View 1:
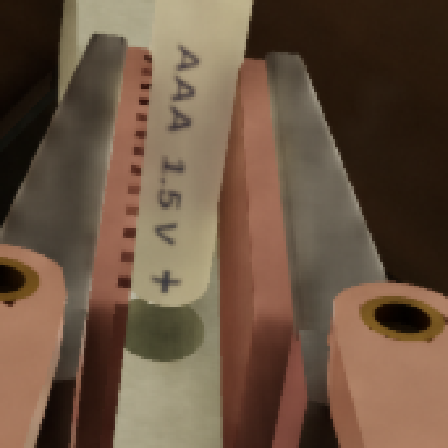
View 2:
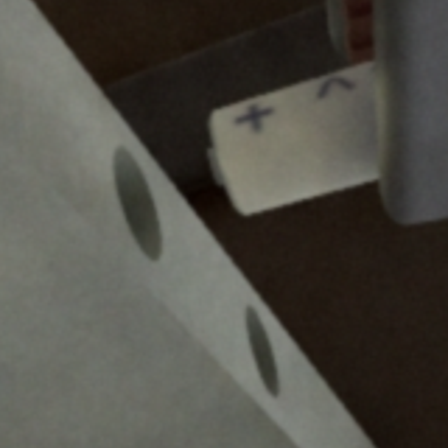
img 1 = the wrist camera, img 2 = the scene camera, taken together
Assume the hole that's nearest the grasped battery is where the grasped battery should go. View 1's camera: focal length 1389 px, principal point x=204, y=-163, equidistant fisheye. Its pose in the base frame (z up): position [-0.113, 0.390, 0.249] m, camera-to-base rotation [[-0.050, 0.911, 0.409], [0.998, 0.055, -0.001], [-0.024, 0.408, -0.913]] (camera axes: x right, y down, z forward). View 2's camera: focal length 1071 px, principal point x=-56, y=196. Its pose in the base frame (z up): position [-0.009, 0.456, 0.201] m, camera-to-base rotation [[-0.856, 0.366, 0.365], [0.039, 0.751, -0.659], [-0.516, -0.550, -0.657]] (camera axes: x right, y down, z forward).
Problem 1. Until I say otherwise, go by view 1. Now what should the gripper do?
Tilt the grasped battery's back end 3 degrees nearer to the camera, pivoting on its leading end. Shift the grasped battery 1.5 mm further from the camera. Then guide it straight in.
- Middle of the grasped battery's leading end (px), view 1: x=164, y=288
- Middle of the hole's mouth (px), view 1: x=158, y=327
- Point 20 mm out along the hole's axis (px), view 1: x=178, y=210
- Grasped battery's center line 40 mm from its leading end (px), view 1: x=203, y=5
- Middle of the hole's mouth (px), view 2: x=138, y=203
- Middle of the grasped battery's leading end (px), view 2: x=214, y=167
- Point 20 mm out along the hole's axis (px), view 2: x=340, y=139
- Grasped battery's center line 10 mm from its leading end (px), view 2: x=320, y=136
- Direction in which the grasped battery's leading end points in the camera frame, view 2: [-0.89, 0.28, 0.37]
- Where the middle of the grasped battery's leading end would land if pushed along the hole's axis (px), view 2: x=132, y=194
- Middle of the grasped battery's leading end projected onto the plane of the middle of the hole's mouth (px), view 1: x=156, y=335
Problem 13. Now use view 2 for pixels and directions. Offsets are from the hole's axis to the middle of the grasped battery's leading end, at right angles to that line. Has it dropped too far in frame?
No
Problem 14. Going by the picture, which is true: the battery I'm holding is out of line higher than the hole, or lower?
higher
